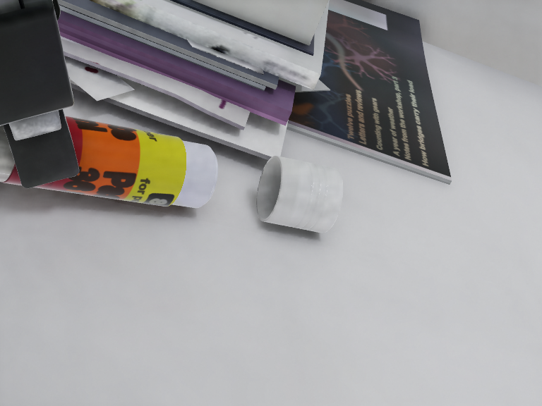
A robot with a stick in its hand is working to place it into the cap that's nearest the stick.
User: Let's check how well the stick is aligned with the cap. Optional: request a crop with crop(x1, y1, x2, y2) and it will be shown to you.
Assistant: crop(50, 20, 370, 340)
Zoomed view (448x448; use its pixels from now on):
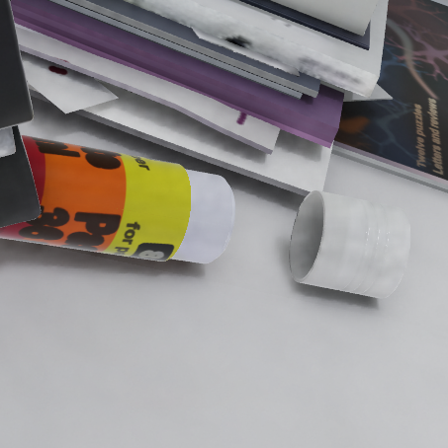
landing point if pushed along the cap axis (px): [308, 238]
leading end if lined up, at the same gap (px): [215, 217]
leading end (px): [217, 220]

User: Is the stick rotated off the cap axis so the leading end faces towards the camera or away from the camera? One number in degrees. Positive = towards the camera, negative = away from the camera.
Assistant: -10

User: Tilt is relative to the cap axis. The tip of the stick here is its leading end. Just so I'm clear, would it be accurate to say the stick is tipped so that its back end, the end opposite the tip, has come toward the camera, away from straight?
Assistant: Yes
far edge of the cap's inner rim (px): [292, 233]
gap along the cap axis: 29.5 mm

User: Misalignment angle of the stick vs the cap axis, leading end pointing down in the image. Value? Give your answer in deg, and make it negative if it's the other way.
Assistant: -2

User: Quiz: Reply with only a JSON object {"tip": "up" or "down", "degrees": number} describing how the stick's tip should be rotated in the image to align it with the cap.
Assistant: {"tip": "down", "degrees": 2}
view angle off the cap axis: 70°
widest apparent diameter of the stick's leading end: 81 px
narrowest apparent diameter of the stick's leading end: 36 px
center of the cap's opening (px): [306, 236]
